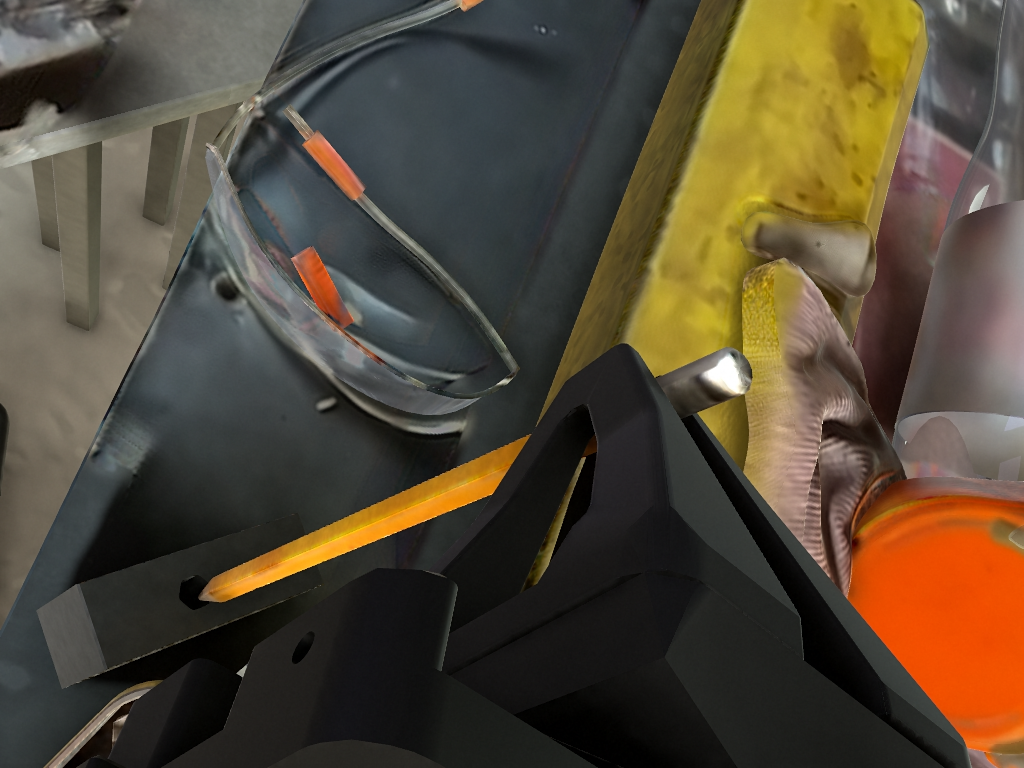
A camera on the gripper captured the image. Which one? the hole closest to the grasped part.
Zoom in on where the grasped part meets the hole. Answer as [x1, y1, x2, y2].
[150, 560, 250, 660]
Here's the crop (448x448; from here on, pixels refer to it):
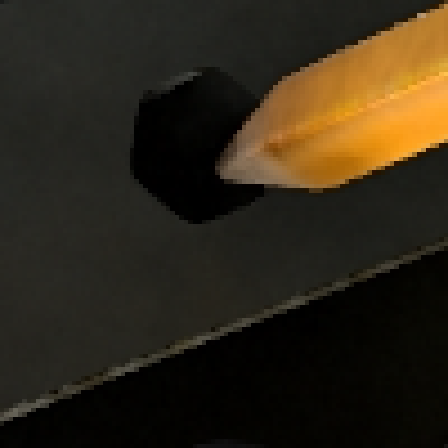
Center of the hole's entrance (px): (203,144)
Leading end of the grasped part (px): (219,170)
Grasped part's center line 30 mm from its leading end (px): (420,85)
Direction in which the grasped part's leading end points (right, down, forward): [-0.62, 0.32, 0.71]
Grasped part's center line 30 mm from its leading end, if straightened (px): (420,72)
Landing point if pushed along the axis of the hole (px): (208,175)
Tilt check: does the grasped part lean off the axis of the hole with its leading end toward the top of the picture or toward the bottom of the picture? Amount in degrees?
Up, 1°
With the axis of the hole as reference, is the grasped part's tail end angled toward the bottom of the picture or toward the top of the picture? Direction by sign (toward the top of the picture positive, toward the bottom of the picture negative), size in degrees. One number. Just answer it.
-1
